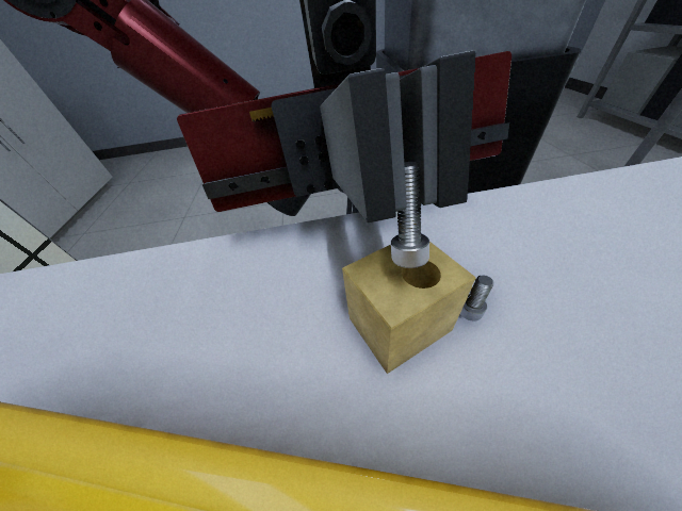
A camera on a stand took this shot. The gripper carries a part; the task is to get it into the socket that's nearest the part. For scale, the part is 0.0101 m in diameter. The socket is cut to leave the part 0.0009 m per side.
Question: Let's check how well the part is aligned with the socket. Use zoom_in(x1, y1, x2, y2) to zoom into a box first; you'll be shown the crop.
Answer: zoom_in(290, 120, 510, 340)
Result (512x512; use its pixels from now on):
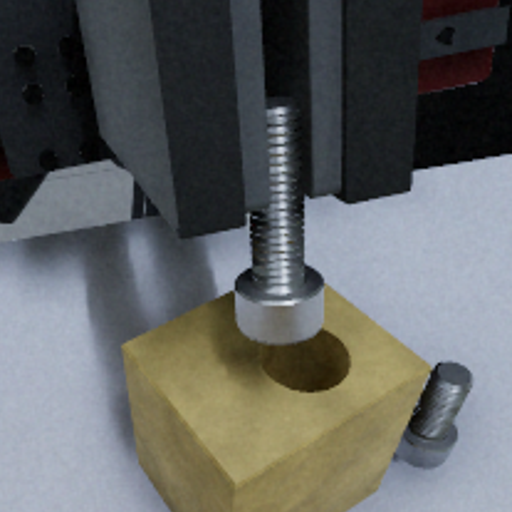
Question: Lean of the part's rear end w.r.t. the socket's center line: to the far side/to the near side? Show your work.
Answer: If it were straight, the part would be seen about 43° from end-on
It's seen about 56° from end-on
Its rear end leans 56 - 43 = 13° to the far side, so its leading end points to the near side
Answer: far side
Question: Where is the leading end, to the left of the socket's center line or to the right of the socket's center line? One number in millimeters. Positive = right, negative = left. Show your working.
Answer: Leading end at (279, 323), socket at (303, 356)
Gap along the axis ≈ 9.8 mm
Pushed straight in, it lands at (272, 373)
Its miss has a component of 28.2 px left
Scale that way ≈ 7.77 px/mm
Offset = 28.2 / 7.77 = 3.6 mm
Answer: -3.6
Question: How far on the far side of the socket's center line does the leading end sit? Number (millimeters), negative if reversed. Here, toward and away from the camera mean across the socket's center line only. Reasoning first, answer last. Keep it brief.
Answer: Leading end at (279, 323), socket at (303, 356)
Gap along the axis ≈ 9.8 mm
Pushed straight in, it lands at (272, 373)
Its miss has a component of 22.5 px to the near side
Scale that way ≈ 5.75 px/mm
Offset = 22.5 / 5.75 = 3.9 mm
Answer: -3.9
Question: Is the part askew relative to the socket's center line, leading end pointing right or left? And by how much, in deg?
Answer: right, 8 deg
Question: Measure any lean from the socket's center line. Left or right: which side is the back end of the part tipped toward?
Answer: Left
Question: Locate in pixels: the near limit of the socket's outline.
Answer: (298, 391)
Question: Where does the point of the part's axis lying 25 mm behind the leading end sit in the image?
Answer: (274, 112)
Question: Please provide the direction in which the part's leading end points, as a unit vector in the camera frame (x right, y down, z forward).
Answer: [0.16, 0.84, 0.52]
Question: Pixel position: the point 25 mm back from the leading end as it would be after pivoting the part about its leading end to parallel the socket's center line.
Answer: (305, 134)
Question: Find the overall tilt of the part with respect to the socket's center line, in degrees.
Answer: 15 deg
